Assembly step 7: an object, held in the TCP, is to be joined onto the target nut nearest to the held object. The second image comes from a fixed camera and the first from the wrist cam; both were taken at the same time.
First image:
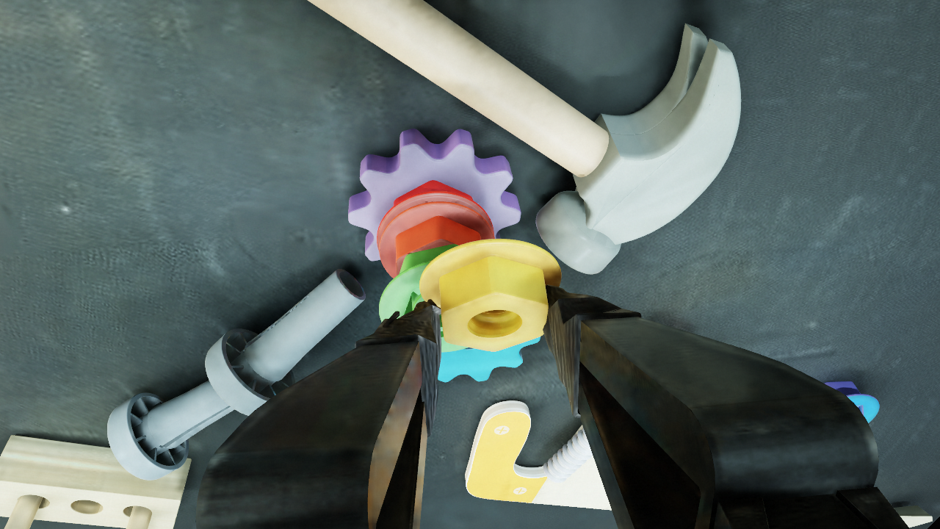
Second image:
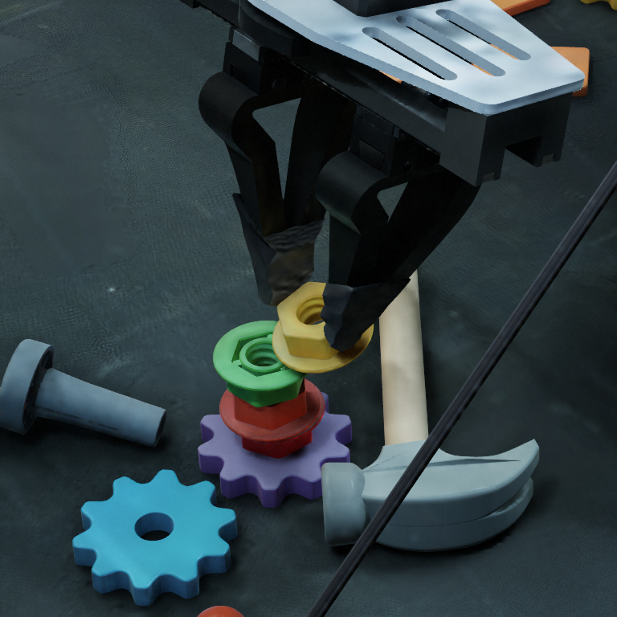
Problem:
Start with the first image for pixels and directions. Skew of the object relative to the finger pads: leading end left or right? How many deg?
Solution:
0.1° right

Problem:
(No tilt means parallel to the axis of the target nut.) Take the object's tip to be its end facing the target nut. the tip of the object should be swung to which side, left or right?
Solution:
left

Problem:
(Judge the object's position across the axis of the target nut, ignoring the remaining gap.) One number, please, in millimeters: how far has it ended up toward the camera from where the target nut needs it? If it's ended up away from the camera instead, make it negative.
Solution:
+15.4 mm

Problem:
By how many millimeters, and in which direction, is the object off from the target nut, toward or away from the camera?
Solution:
15.4 mm toward the camera

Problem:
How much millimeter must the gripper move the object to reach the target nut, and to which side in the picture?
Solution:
12.6 mm to the left

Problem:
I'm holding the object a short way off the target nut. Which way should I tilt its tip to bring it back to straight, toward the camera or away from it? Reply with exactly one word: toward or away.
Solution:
away

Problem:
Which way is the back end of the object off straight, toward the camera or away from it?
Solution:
Away from the camera, by 12.7°.
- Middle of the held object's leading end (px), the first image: (490, 280)
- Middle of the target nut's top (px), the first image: (444, 311)
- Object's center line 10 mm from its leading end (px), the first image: (493, 315)
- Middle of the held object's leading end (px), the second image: (323, 334)
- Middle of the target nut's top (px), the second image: (264, 353)
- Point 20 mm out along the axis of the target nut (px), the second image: (261, 307)
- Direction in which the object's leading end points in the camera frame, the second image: [0.23, 0.66, 0.71]
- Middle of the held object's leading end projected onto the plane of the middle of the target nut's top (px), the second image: (324, 349)
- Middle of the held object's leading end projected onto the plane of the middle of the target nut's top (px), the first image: (487, 262)

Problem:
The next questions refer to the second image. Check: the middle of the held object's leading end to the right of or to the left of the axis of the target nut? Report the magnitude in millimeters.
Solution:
19.9 mm right

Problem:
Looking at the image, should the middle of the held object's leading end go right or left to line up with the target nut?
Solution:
Left
